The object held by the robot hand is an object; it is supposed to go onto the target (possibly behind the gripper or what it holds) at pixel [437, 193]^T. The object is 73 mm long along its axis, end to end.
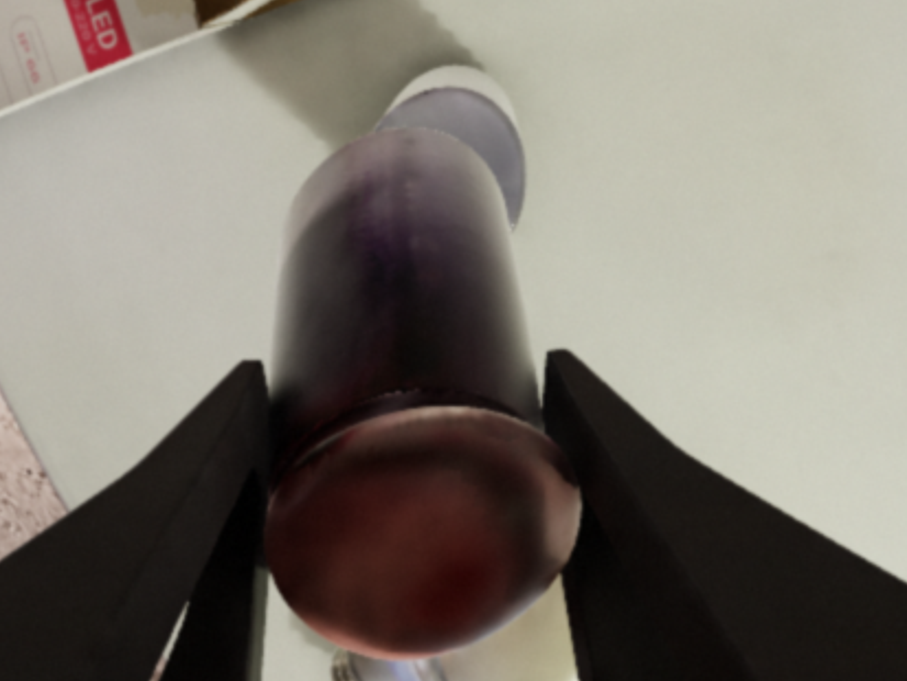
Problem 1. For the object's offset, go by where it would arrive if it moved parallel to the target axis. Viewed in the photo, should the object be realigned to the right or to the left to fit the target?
Right
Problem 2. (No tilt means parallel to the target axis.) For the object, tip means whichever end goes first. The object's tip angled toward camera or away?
toward
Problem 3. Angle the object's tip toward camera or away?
away
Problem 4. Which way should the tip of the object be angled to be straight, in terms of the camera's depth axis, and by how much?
Away from the camera, 12°
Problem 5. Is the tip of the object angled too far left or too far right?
Too far left
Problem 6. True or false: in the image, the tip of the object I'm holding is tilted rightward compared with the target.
False
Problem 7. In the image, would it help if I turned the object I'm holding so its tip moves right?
Yes
